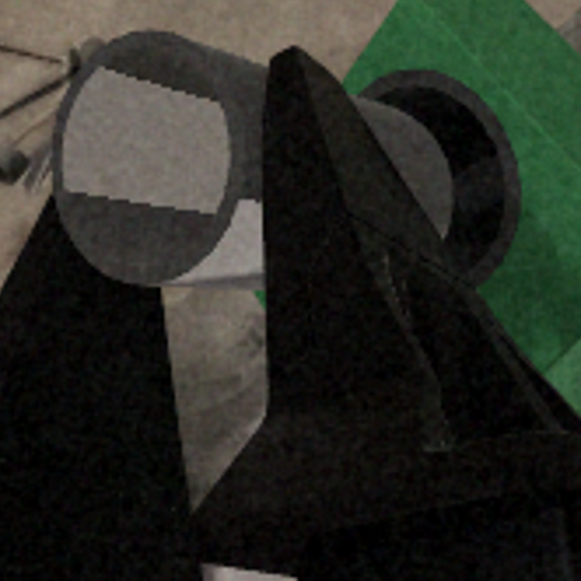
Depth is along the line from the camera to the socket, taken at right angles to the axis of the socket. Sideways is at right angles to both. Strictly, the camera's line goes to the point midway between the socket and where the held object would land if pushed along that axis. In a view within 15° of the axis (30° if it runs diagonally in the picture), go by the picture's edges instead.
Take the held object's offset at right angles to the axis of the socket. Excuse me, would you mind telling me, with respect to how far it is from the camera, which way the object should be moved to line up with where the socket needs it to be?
Farther from the camera
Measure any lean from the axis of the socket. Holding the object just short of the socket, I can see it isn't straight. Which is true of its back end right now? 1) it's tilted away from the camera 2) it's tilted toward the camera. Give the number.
2
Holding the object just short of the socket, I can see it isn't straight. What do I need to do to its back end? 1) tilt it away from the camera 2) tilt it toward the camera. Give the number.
1
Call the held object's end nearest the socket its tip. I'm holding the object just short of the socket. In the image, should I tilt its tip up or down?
Up
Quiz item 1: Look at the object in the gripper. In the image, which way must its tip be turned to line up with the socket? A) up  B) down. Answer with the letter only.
A
